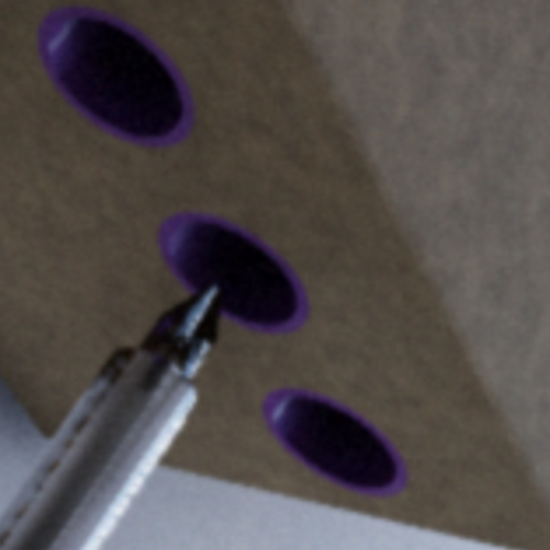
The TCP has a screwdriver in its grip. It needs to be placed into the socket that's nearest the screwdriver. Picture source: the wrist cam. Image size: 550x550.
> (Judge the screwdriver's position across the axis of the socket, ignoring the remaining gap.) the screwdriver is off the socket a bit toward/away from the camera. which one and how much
toward, 5.5 mm
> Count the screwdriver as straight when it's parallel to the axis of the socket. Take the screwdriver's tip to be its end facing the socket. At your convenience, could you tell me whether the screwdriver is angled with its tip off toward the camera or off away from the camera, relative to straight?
Toward
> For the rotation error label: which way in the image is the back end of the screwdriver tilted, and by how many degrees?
Right, 3.8°
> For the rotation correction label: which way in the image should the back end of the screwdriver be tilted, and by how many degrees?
Left, 3.8°
